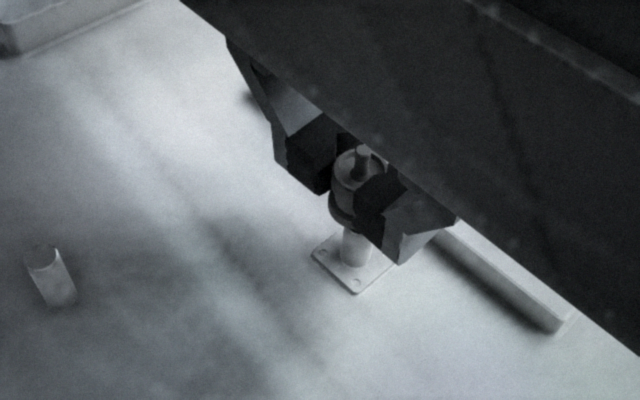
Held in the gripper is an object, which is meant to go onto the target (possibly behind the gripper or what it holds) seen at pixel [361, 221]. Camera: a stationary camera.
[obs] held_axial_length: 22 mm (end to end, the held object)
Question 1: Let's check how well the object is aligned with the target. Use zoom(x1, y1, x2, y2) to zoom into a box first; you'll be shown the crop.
zoom(300, 130, 430, 260)
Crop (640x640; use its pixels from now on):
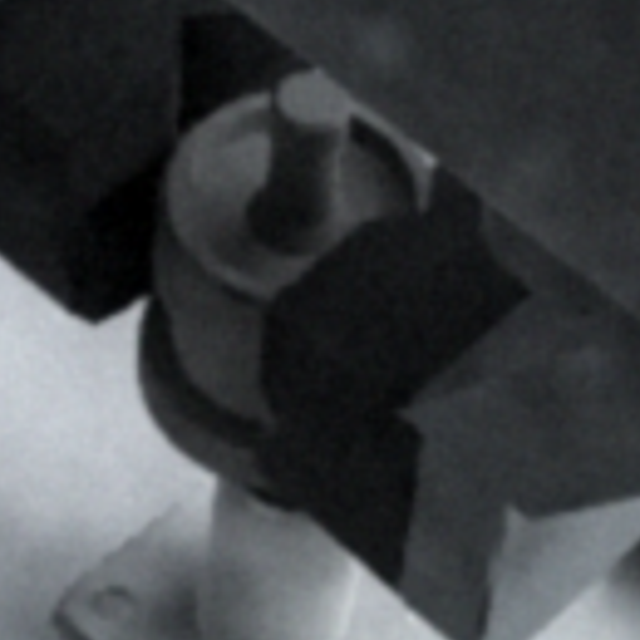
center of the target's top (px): [302, 451]
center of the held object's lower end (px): [280, 373]
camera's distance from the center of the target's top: 16.3 cm
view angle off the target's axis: 36 degrees
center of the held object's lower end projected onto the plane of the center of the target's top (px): [277, 389]
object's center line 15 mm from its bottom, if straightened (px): [311, 184]
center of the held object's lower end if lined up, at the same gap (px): [304, 436]
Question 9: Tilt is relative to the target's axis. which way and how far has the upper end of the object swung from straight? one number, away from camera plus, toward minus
-3°
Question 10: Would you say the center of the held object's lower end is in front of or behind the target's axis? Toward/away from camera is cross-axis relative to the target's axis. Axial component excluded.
behind
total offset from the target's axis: 4.1 mm
